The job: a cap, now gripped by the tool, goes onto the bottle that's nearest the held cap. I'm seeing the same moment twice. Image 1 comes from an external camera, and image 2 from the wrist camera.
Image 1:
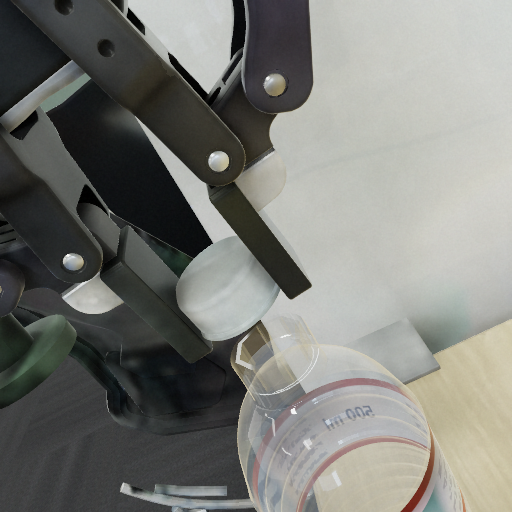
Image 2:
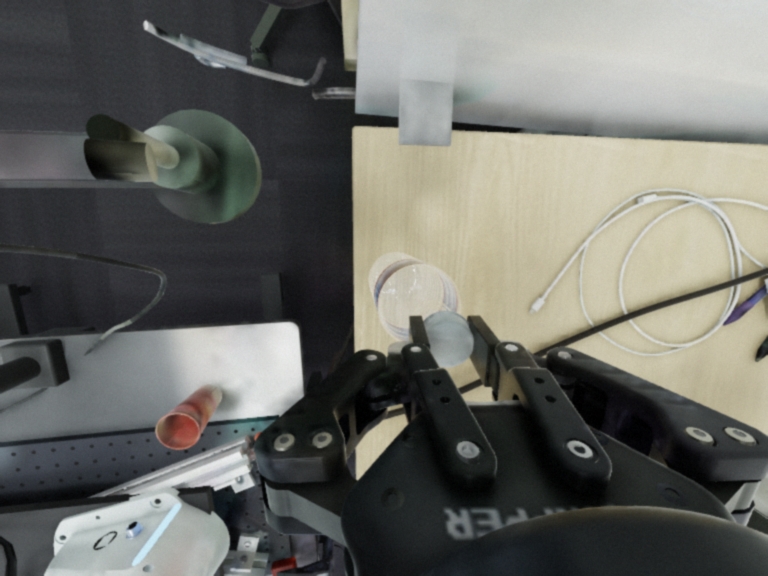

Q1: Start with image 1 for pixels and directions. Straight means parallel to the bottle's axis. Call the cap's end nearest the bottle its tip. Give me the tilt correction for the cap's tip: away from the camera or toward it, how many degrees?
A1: Toward the camera, 5°
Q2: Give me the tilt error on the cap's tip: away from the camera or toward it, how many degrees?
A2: Away from the camera, 5°
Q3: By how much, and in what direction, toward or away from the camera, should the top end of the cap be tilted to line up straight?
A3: 5° away from the camera
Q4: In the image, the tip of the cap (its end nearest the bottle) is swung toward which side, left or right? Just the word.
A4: right
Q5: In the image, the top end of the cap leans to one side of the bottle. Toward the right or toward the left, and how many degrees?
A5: Toward the left, 8°
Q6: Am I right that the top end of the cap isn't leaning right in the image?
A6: Yes
